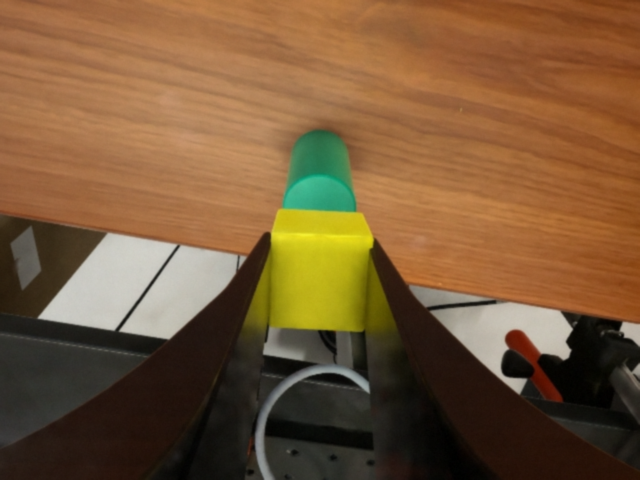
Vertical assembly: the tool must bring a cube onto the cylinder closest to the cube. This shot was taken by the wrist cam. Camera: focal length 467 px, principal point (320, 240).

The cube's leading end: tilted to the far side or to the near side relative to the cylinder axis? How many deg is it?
12.1 degrees to the far side
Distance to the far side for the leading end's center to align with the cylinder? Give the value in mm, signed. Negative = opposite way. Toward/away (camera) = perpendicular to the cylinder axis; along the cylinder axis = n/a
-2.4
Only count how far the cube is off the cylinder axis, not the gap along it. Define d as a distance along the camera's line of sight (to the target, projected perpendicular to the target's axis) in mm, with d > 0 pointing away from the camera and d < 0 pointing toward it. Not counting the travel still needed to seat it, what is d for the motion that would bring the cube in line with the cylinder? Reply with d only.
-2.4
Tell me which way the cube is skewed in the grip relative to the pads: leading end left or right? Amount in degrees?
0.1 degrees right
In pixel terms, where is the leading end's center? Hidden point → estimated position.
(318, 252)
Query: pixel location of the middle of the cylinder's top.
(319, 209)
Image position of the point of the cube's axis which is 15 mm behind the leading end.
(318, 267)
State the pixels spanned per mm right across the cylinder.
2.5
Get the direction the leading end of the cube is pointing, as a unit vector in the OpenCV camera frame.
[0.00, -0.30, 0.95]
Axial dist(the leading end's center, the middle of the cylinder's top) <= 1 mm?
No
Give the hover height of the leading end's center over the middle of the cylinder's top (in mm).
28.7
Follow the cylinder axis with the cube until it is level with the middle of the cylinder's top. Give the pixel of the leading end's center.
(318, 214)
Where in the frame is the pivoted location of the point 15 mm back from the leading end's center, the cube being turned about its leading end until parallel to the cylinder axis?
(317, 276)
